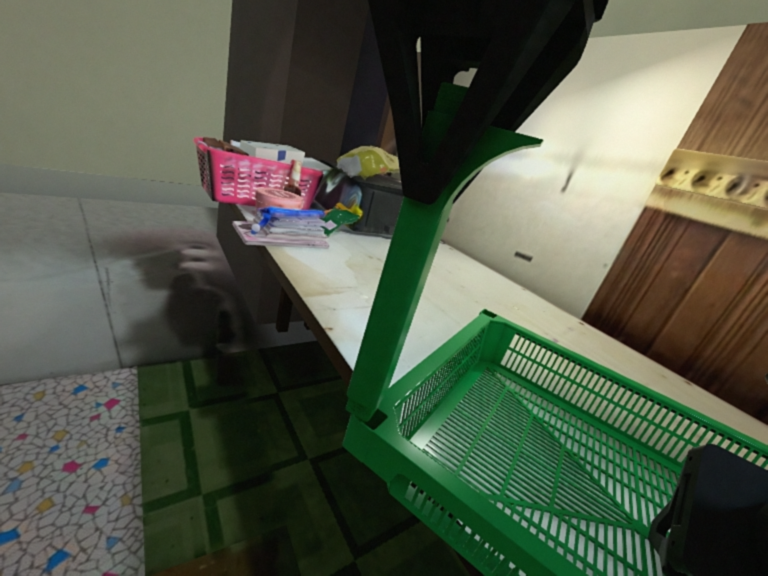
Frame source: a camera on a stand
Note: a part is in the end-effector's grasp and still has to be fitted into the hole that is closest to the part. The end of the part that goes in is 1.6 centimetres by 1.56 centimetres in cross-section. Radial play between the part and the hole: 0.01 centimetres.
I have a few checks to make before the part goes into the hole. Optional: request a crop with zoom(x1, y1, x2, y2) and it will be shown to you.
zoom(300, 310, 440, 450)
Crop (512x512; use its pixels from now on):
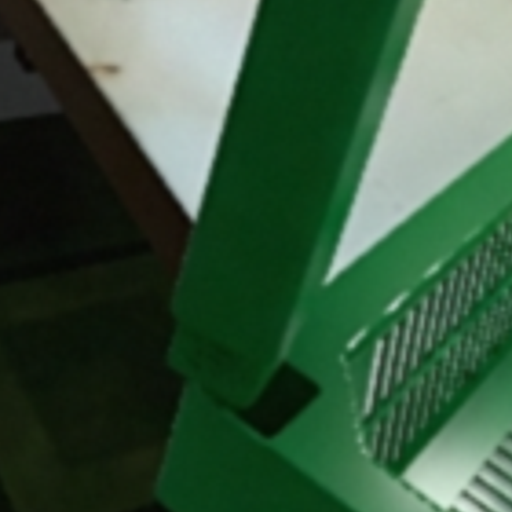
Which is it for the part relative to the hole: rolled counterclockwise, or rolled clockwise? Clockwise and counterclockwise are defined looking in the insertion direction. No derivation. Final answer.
counterclockwise
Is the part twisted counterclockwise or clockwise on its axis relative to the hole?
counterclockwise
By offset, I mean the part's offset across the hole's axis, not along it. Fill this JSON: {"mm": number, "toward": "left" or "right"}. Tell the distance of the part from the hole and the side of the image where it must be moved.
{"mm": 6.5, "toward": "right"}
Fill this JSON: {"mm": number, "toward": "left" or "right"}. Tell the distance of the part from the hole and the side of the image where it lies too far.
{"mm": 6.5, "toward": "left"}
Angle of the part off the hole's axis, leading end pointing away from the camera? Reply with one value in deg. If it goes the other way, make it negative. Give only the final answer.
0.0
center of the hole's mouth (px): (259, 386)
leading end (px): (226, 359)
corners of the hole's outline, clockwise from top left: (192, 382), (250, 336), (324, 390), (268, 442)
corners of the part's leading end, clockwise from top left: (207, 310), (287, 354), (247, 412), (162, 364)
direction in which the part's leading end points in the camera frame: [-0.26, 0.88, 0.38]
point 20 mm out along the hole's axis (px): (289, 294)
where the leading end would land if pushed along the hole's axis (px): (219, 380)
